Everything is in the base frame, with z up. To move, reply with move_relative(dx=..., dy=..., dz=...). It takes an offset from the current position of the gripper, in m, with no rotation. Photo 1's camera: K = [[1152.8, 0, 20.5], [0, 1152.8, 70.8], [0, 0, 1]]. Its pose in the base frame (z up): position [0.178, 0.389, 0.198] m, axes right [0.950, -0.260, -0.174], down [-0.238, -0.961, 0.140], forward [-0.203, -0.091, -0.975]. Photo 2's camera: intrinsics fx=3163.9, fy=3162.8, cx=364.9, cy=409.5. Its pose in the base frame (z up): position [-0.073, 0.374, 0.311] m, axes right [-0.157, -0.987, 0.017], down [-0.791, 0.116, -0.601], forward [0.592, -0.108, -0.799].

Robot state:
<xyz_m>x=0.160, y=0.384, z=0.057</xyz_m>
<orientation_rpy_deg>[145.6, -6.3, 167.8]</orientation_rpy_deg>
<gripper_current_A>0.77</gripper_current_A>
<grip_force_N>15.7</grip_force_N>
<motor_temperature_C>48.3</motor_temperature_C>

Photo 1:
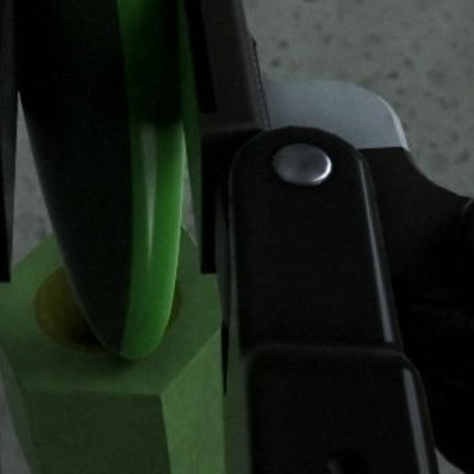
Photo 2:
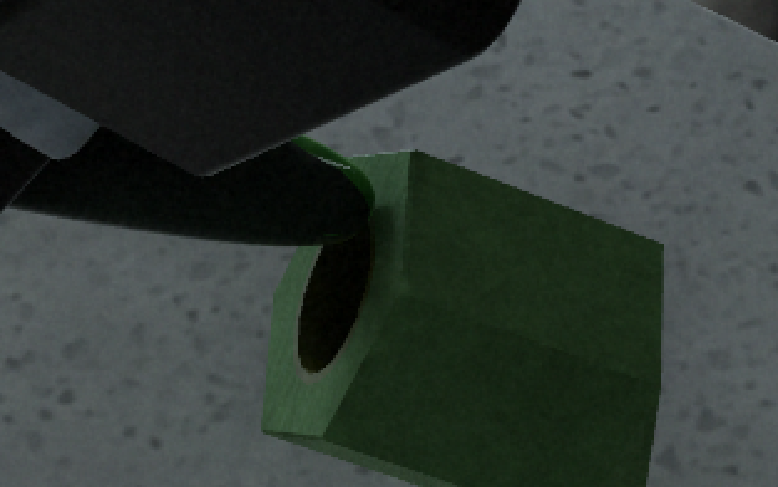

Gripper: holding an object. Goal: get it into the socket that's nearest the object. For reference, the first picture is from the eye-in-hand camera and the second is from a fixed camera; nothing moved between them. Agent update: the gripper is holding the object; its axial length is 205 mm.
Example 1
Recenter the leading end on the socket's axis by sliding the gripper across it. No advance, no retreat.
move_relative(dx=-0.004, dy=0.005, dz=-0.009)
